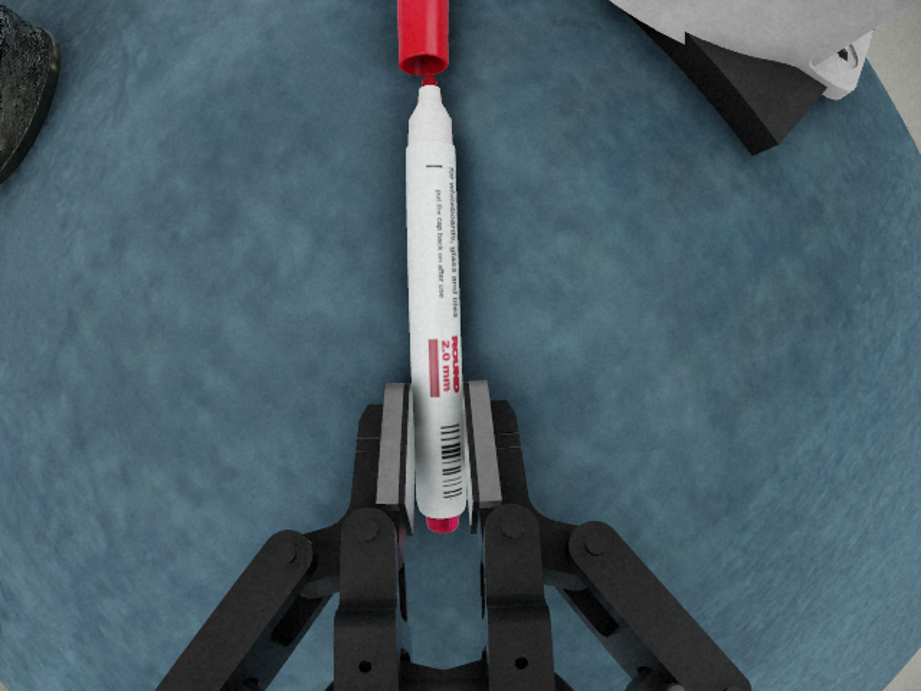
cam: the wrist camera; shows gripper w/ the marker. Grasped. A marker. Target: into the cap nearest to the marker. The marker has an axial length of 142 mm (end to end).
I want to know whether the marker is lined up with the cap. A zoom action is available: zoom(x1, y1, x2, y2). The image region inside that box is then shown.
zoom(340, 10, 490, 160)
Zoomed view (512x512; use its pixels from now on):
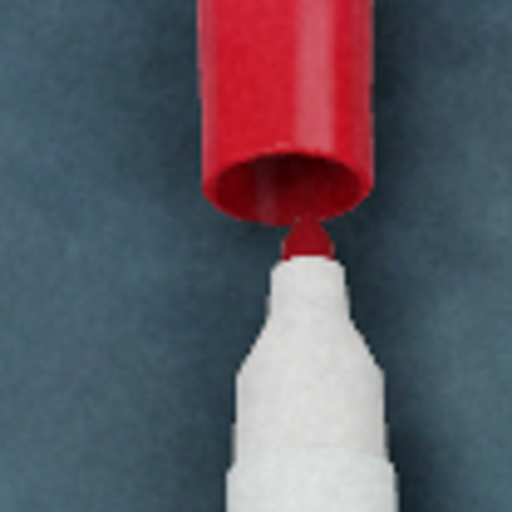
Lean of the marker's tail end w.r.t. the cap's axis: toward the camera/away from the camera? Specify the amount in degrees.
toward, 1.3°
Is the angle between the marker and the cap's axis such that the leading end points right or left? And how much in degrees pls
right, 0.6°
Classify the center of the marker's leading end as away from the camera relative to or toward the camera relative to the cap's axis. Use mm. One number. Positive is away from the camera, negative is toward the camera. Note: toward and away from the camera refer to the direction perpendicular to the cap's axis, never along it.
+1.5
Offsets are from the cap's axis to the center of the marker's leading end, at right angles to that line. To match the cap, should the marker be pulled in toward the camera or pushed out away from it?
Pulled in
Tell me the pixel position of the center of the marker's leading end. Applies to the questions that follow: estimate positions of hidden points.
(307, 217)
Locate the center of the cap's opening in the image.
(287, 189)
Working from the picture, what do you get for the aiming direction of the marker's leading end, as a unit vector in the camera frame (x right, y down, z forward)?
[-0.03, -1.00, -0.08]
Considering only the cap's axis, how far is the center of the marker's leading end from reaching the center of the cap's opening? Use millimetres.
2.3 mm
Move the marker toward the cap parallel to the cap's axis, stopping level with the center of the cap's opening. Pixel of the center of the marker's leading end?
(306, 196)
